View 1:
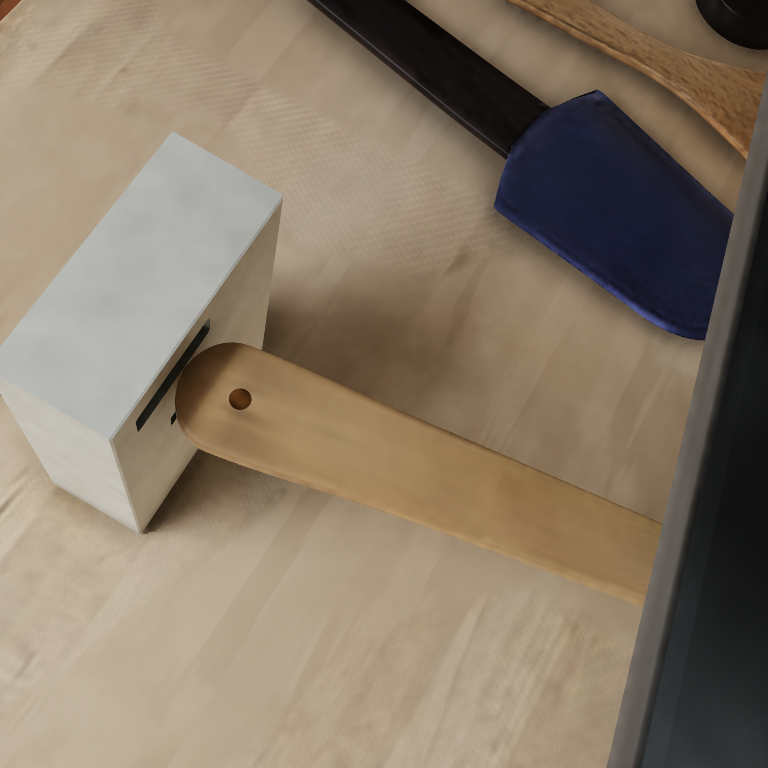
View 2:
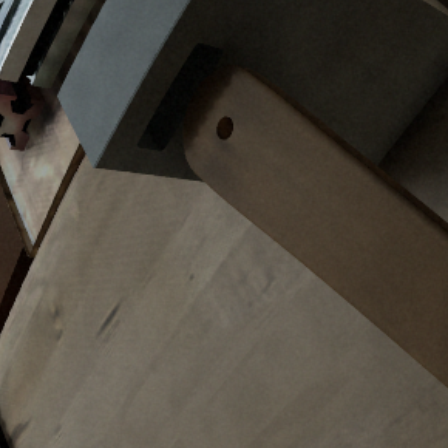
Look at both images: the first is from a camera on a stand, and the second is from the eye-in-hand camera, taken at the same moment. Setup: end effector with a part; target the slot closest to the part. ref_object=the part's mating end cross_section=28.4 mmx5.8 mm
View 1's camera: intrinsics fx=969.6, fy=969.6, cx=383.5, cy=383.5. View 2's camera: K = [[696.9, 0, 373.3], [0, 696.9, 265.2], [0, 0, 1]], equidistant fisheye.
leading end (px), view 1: (180, 379)
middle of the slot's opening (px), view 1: (174, 373)
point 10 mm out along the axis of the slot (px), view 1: (209, 394)
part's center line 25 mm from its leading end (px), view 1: (274, 416)
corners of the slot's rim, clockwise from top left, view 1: (210, 315), (209, 330), (137, 433), (135, 421)
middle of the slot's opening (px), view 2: (178, 99)
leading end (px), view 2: (198, 101)
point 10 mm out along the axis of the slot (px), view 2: (195, 123)
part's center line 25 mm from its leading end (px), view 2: (256, 149)
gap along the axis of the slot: 0.08 cm
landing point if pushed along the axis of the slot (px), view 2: (197, 99)
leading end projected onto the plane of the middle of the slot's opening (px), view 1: (177, 377)
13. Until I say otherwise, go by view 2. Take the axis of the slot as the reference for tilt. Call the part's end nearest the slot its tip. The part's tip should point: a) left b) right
b
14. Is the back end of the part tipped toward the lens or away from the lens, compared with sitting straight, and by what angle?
Toward the lens, 3°
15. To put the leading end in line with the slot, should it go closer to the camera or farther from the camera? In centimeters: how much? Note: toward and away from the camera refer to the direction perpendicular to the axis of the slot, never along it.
0.39 cm closer
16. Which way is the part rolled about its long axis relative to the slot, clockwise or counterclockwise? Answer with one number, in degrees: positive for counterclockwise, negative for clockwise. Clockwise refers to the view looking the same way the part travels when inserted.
1
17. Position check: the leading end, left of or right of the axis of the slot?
right
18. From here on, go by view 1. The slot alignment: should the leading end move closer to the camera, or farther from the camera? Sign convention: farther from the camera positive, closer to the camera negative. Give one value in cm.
-0.54
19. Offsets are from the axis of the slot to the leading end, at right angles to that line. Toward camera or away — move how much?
5.4 mm toward the camera.
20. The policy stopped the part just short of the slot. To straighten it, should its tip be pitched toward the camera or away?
Its tip should be pitched away from the camera.
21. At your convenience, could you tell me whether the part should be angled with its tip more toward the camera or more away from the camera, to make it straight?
Away
